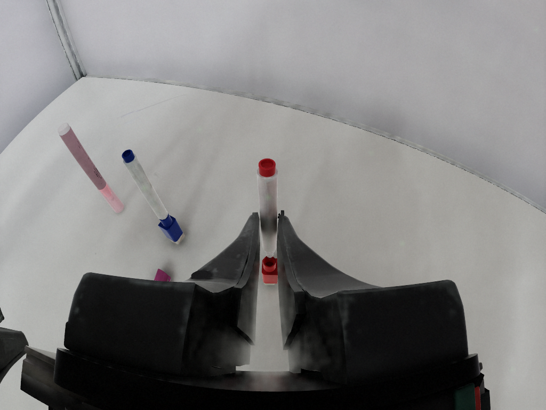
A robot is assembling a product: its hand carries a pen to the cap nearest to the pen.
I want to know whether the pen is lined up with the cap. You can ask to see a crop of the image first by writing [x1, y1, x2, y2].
[220, 190, 320, 290]
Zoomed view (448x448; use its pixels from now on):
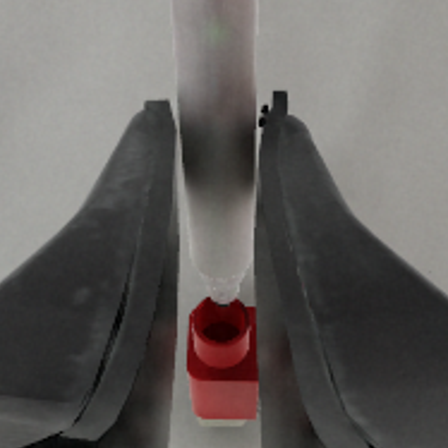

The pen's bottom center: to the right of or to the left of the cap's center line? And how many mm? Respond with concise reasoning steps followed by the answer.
Bottom at (223, 301), cap at (220, 319)
Gap along the axis ≈ 1.3 mm
Pushed straight in, it lands at (223, 304)
Its miss has a component of 2.8 px to the right
Scale that way ≈ 6.4 px/mm
Offset = 2.8 / 6.4 = 0.4 mm
Final answer: right, 0.4 mm

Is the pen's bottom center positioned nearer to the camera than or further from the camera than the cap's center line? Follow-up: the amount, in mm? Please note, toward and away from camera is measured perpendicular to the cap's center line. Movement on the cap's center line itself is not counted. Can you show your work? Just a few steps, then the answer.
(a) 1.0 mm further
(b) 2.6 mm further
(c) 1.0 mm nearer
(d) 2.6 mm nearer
Bottom at (223, 301), cap at (220, 319)
Gap along the axis ≈ 1.3 mm
Pushed straight in, it lands at (223, 304)
Its miss has a component of 15.2 px further from the camera
Scale that way ≈ 5.9 px/mm
Offset = 15.2 / 5.9 = 2.6 mm
Final answer: b

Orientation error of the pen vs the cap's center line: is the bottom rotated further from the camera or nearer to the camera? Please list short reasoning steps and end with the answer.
If it were straight, the pen would be seen about 22° from end-on
It's seen about 27° from end-on
Its tail end leans 27 - 22 = 5° further from the camera, so its bottom points nearer to the camera
Final answer: nearer
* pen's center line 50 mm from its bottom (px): (217, 109)
